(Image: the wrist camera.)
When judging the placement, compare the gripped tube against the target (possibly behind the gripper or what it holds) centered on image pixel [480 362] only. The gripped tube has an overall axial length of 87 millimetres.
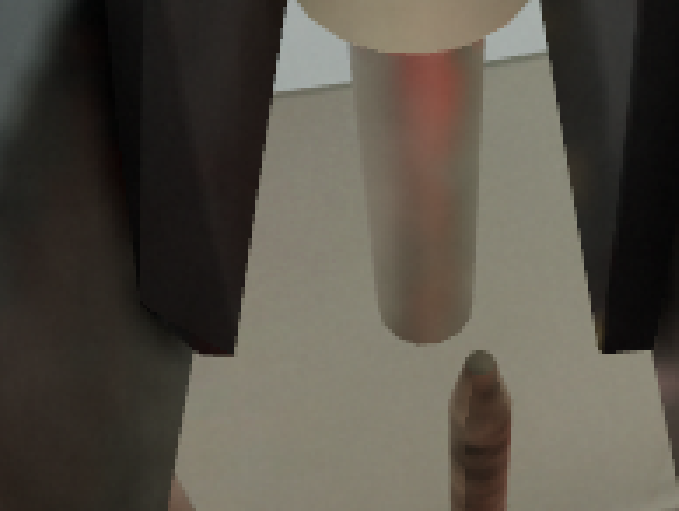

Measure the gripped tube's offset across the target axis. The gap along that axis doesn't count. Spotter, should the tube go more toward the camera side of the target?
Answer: Yes
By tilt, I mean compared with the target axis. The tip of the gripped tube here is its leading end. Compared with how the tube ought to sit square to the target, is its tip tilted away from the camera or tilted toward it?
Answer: Away from the camera
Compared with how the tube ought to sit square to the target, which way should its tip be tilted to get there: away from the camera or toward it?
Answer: Toward it
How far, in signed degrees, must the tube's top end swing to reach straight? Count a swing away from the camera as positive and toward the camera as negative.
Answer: +8°
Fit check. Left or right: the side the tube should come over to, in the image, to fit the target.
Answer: Right
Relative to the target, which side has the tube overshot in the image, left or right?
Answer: Left
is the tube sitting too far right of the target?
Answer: no
